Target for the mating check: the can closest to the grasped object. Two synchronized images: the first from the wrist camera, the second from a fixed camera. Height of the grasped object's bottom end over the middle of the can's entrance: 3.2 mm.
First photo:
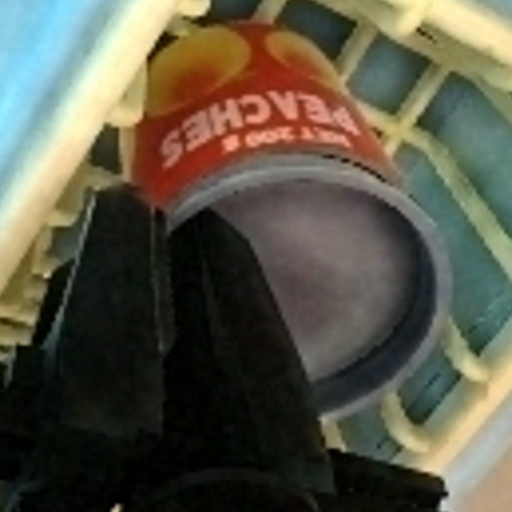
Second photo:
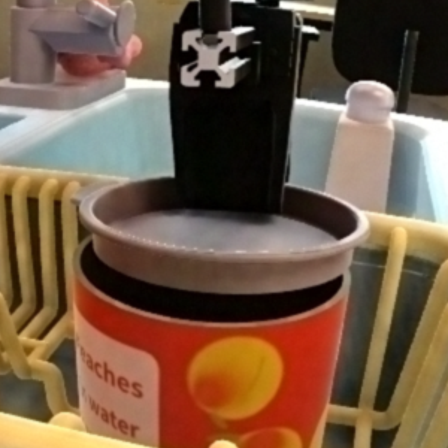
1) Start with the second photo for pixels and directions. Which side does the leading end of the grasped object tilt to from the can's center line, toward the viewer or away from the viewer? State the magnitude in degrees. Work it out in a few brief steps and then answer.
If it were straight, the grasped object would be seen about 68° from end-on
It's seen about 72° from end-on
Its rear end leans 72 - 68 = 4° away from the viewer, so its leading end points toward the viewer
So: toward, 4°
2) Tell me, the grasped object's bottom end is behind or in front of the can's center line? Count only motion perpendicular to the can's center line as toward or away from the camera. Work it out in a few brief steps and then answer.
The second photo: leading end at [223, 244], can at [212, 260]
The first photo: leading end at [280, 276], can at [282, 274]
Let g be the gap along the axis, d the offset away from the second photo's camera, and s the offset to the right in the second photo
s ≈ 2.2 mm
In the second photo it looks 3.8 mm out along the axis: 0.92 g + 0.4 d = 3.8
In the first photo it looks -0.5 mm across the axis (right is positive): -0.82 d + 0.57 s = -0.5
Solving: g = 3.2 mm, d = 2.1 mm
So: behind
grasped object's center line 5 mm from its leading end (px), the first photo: [284, 295]
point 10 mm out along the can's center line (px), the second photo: [215, 219]
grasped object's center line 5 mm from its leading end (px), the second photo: [224, 223]
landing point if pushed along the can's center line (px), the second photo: [222, 257]
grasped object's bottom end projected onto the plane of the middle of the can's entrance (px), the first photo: [276, 264]
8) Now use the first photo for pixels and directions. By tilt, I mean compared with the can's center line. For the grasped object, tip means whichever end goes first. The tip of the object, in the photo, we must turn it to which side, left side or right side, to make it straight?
left
